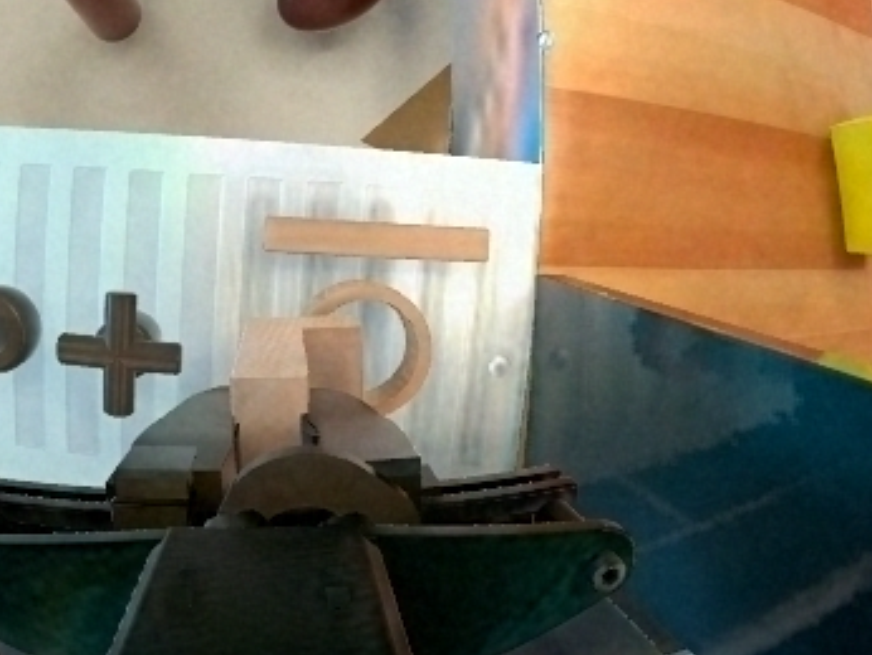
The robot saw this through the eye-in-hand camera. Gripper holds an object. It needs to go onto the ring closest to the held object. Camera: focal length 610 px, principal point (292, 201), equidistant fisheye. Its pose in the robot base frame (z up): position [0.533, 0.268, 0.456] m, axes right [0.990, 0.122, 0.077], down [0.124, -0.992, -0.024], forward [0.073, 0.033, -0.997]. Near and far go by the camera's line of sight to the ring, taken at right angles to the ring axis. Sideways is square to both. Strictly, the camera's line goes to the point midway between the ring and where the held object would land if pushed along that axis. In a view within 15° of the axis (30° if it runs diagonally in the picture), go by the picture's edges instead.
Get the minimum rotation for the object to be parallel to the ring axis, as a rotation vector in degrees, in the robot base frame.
[-2, 3, 0]

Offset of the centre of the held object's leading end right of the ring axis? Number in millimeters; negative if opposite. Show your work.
Leading end at (302, 365), ring at (365, 354)
Gap along the axis ≈ 2.1 mm
Pushed straight on, it lands at (302, 364)
Its miss has a component of 58.7 px left
Scale that way ≈ 3.56 px/mm
Offset = 58.7 / 3.56 = 16.5 mm
Answer: -16.5

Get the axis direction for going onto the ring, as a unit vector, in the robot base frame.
[0.00, 0.00, -1.00]

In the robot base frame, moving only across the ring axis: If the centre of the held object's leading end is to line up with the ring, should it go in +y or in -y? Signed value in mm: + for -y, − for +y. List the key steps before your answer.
Move right ≈ 16.5 mm, along [0.78, 0.62, 0.00]
Move away from the camera ≈ 7.3 mm, along [0.62, -0.78, 0.00]
y: 16.5 × 0.62 + 7.3 × -0.78 = 4.5 mm
Answer: -4.5

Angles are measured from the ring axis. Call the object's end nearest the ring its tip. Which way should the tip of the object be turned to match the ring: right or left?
Left

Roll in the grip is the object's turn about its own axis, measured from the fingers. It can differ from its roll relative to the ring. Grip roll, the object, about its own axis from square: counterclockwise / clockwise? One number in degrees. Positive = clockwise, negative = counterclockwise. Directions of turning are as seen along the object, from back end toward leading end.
0

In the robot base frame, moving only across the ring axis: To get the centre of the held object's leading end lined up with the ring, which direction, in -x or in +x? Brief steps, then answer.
Move right ≈ 16.5 mm, along [0.78, 0.62, 0.00]
Move away from the camera ≈ 7.3 mm, along [0.62, -0.78, 0.00]
x: 16.5 × 0.78 + 7.3 × 0.62 = 17.4 mm
Answer: +x
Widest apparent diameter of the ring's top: 141 px
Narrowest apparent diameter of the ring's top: 132 px
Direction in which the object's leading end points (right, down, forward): [-0.02, -0.01, 1.00]
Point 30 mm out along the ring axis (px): (389, 382)
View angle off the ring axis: 17°
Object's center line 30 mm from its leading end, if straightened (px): (315, 397)
